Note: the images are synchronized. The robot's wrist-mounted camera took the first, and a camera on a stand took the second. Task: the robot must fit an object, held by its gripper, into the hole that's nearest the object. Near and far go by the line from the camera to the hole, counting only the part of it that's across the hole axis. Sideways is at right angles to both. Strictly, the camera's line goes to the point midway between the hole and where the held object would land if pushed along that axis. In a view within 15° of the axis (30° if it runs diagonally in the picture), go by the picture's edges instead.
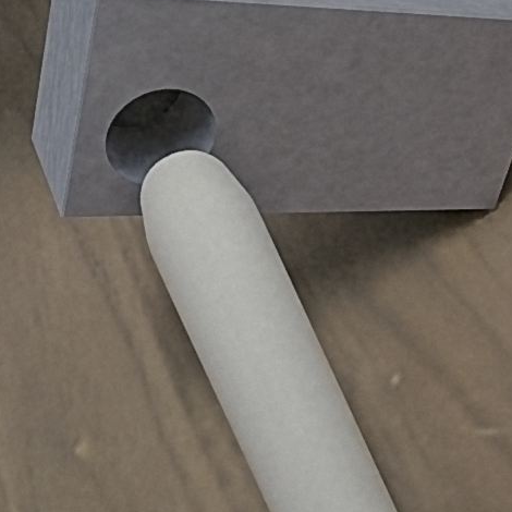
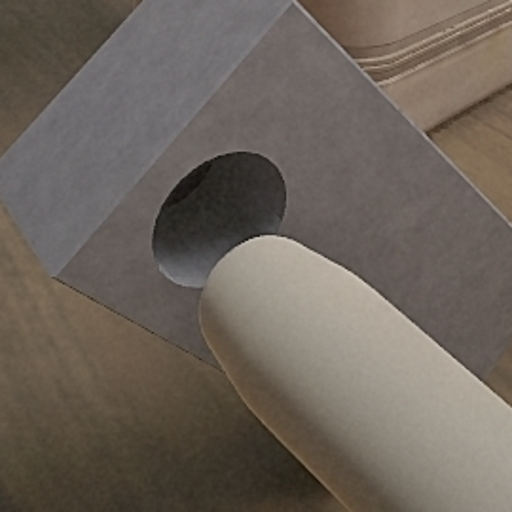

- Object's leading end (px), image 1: (182, 183)
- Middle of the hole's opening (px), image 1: (161, 137)
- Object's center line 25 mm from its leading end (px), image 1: (221, 268)
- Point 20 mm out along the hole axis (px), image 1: (197, 207)
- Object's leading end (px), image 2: (245, 285)
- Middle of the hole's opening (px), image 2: (222, 220)
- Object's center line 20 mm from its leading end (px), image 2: (343, 376)
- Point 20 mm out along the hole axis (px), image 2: (310, 313)
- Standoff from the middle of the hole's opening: 8 mm
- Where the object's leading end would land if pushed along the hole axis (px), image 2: (212, 248)
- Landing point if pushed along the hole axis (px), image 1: (168, 155)

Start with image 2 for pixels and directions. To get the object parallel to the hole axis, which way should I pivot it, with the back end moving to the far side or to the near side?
Far side

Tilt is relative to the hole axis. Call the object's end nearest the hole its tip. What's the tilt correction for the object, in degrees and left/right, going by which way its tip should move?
3.3° right

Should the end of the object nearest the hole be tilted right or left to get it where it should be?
right

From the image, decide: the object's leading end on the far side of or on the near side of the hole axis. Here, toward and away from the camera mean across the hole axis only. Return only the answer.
Far side

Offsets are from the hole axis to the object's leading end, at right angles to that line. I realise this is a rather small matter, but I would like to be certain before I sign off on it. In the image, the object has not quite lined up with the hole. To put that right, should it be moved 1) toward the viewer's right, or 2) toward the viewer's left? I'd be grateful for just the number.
1

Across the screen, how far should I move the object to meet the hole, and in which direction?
3 mm to the right
